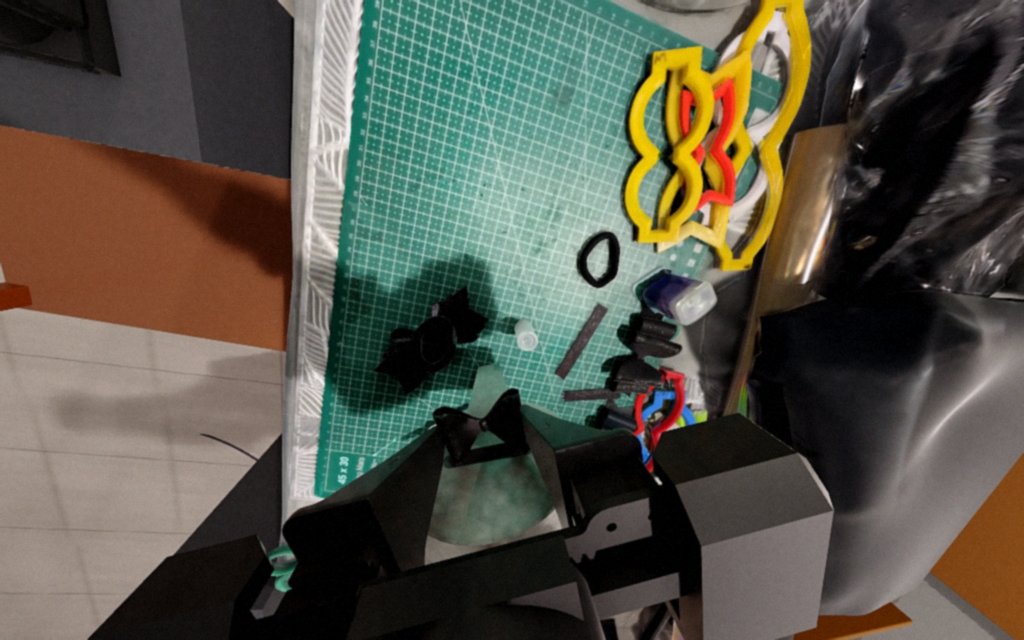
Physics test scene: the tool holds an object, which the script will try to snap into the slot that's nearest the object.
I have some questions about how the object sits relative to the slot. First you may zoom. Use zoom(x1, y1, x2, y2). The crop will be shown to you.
zoom(410, 340, 580, 510)
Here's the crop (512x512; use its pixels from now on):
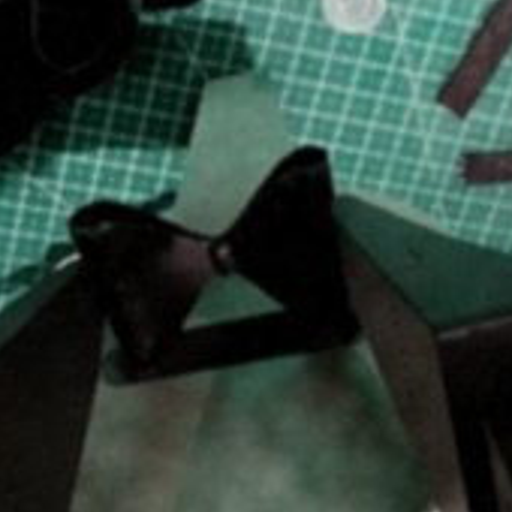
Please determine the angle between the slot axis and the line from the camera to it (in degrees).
47°
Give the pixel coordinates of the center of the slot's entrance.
(241, 341)
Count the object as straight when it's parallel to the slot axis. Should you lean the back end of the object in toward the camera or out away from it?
toward
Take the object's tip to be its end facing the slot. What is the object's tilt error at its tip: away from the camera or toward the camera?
The tip is off by 3° toward the camera.
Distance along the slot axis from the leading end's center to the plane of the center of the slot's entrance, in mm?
1.5 mm
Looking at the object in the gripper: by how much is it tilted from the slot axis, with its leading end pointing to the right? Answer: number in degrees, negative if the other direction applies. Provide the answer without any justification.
+1
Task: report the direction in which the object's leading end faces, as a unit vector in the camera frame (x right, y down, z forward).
[0.20, 0.93, 0.30]
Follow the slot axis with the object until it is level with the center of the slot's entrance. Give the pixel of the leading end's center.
(241, 341)
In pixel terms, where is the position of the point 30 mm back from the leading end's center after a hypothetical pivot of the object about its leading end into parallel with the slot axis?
(207, 206)
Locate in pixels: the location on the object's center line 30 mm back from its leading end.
(203, 202)
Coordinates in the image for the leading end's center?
(239, 335)
